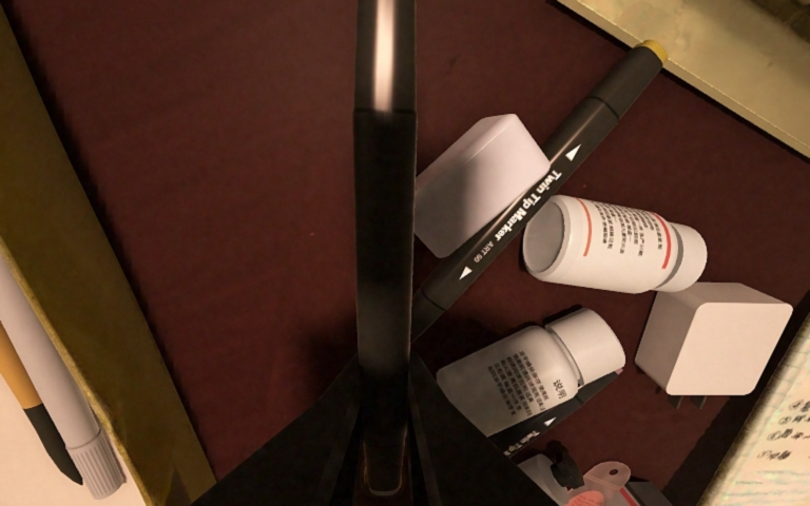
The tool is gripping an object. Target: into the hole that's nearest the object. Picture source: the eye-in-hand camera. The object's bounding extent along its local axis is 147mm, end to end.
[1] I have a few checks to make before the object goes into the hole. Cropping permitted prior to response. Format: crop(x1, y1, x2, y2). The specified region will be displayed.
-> crop(280, 346, 440, 506)
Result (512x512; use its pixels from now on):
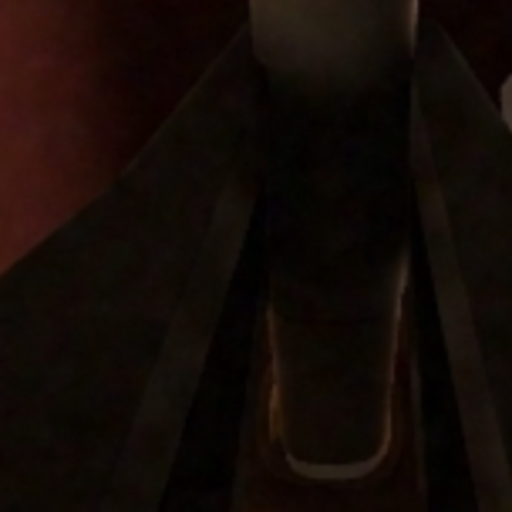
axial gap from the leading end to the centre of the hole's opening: 3.0 mm
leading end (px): (334, 432)
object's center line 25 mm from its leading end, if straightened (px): (359, 261)
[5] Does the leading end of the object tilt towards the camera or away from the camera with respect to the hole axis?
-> away
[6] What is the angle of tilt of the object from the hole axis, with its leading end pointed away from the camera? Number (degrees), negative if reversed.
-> 2
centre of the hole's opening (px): (330, 412)
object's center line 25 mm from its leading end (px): (335, 265)
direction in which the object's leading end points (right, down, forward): [-0.03, 0.93, 0.36]
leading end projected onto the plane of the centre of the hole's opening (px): (331, 451)
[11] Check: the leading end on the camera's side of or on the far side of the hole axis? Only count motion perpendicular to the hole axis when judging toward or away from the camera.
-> camera's side
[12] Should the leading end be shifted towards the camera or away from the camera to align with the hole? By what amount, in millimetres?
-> 4.5 mm away
